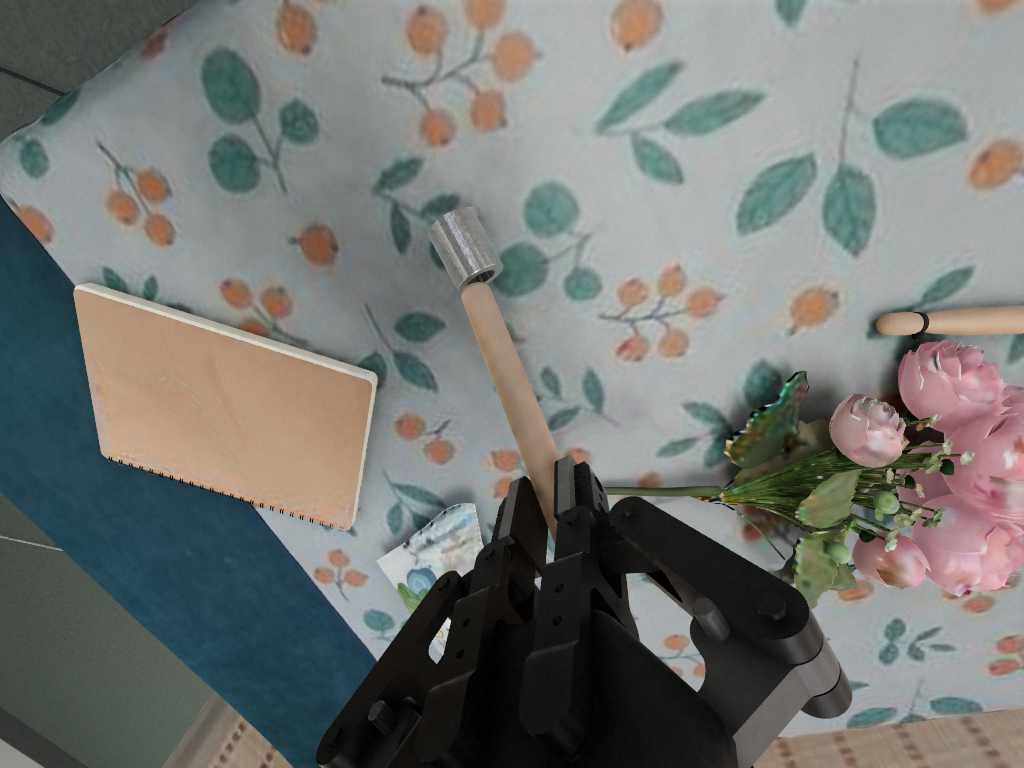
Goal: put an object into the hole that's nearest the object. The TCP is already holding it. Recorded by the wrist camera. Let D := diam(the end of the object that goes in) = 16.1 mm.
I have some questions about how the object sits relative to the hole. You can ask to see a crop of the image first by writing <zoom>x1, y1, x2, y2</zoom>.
<zoom>410, 230, 550, 370</zoom>
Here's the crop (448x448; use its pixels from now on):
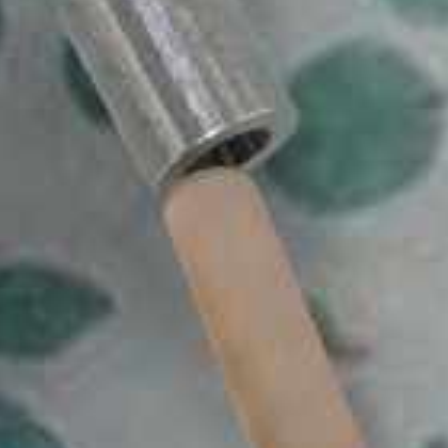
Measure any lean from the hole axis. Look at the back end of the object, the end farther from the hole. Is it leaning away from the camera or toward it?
Toward it
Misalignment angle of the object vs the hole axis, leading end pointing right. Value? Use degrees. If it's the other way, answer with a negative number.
6
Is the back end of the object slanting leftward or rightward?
It slants leftward.
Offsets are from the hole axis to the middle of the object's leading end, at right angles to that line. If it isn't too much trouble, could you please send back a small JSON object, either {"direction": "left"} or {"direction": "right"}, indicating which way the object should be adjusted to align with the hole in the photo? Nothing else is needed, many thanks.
{"direction": "right"}
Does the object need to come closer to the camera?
No.
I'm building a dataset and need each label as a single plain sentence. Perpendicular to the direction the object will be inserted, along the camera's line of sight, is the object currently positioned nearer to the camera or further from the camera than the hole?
It is positioned nearer to the camera.
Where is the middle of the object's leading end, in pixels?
[204, 185]
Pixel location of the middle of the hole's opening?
[227, 156]
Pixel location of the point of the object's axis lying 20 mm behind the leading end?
[242, 281]
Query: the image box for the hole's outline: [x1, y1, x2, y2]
[183, 128, 271, 184]
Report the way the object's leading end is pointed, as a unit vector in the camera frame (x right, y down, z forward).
[-0.34, -0.86, 0.38]
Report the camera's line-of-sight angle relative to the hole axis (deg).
73
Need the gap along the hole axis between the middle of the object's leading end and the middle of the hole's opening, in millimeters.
3
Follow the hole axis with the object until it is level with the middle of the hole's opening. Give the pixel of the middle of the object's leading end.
[195, 169]
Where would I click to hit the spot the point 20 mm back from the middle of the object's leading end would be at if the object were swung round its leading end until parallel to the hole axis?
[260, 289]
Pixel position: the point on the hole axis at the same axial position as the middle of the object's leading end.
[236, 173]
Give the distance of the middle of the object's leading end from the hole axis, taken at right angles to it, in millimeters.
6
